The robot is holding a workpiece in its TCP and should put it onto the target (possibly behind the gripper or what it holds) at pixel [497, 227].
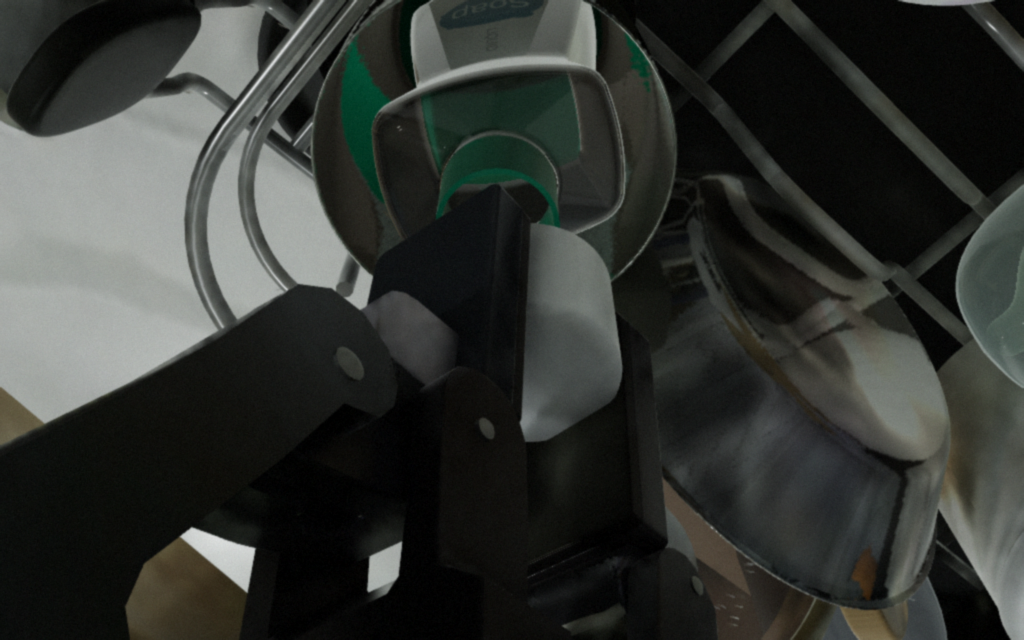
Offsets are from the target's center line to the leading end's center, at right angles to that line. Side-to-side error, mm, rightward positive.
4.4 mm
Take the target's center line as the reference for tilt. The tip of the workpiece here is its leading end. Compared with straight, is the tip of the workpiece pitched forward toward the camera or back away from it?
The tip is pitched forward toward the camera.
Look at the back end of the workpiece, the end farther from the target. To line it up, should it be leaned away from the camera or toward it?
Toward it
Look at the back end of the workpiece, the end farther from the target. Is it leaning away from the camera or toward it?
Away
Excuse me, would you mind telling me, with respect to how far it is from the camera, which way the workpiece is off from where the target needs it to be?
Too near the camera
